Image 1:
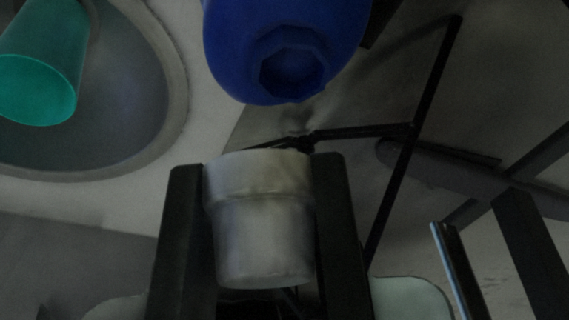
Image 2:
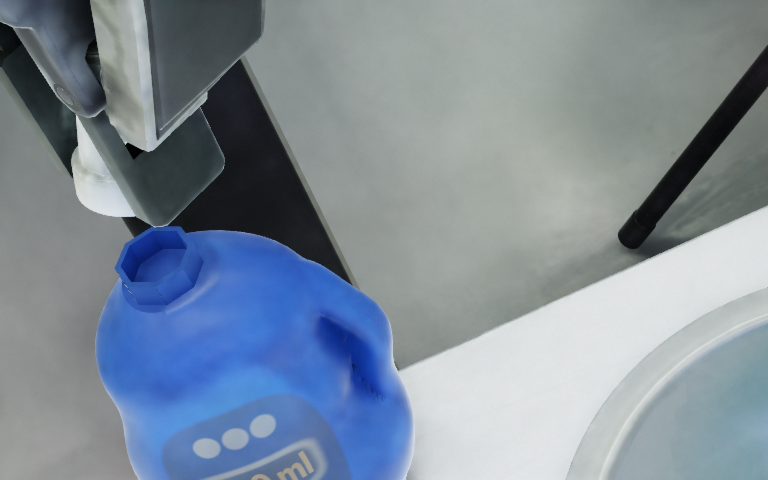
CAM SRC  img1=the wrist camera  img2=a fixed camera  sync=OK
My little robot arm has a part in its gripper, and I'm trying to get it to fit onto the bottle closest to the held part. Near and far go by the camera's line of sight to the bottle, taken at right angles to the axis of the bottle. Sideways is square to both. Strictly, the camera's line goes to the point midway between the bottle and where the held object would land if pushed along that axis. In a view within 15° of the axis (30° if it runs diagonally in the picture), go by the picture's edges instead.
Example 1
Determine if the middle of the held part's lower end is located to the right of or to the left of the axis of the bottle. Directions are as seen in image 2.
right
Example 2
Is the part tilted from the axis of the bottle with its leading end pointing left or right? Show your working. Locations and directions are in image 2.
Leading end at (133, 186)
10 mm back along its center line: (128, 147)
If it were straight, that would be at (114, 155)
The difference has a component of 15.8 px right
At about 4.71 px/mm, that's 15.8 / 4.71 = 3.4 mm
Its back end leans asin(3.4 / 10) = 20° that way, so its leading end points left
Answer: left
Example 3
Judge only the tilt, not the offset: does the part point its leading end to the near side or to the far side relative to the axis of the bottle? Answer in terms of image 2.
near side
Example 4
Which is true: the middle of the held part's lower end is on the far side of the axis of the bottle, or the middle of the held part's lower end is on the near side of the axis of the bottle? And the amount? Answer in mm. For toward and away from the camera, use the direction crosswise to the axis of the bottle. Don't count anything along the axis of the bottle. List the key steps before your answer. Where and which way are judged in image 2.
Image 2: leading end at (133, 186), bottle at (153, 255)
Image 1: leading end at (261, 169), bottle at (291, 74)
Let g be the gap along the axis, d the offset away from image 2's camera, and s the offset to the right in image 2
s ≈ 4.3 mm
In image 2 it looks 15.2 mm out along the axis: 0.74 g + 0.68 d - 0.01 s = 15.2
In image 1 it looks -8.4 mm across the axis (right is positive): 0.95 d - 0.32 s = -8.4
Solving: g = 27.4 mm, d = -7.4 mm
Answer: 7.4 mm to the near side
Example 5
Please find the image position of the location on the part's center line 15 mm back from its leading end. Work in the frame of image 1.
(264, 239)
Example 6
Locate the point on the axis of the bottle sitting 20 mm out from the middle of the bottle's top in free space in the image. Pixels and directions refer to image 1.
(297, 134)
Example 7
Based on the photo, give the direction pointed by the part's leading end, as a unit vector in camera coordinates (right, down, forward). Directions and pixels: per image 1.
[-0.06, -0.94, 0.35]
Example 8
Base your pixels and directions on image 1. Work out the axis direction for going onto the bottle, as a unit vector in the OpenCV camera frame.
[-0.06, -0.76, 0.65]
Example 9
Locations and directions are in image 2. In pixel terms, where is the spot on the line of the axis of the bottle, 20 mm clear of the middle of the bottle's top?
(118, 199)
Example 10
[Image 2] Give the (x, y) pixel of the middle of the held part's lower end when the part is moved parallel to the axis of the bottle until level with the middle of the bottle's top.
(180, 265)
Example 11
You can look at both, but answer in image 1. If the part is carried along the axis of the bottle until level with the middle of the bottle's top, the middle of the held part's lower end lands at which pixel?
(258, 83)
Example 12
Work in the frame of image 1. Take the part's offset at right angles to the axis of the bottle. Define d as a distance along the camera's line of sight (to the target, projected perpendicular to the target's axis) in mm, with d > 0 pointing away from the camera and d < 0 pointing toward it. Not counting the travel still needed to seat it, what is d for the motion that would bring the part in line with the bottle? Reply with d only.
-2.1
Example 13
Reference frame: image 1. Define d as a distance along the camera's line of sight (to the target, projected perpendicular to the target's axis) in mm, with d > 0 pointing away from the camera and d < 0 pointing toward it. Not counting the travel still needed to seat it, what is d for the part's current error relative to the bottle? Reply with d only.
2.1
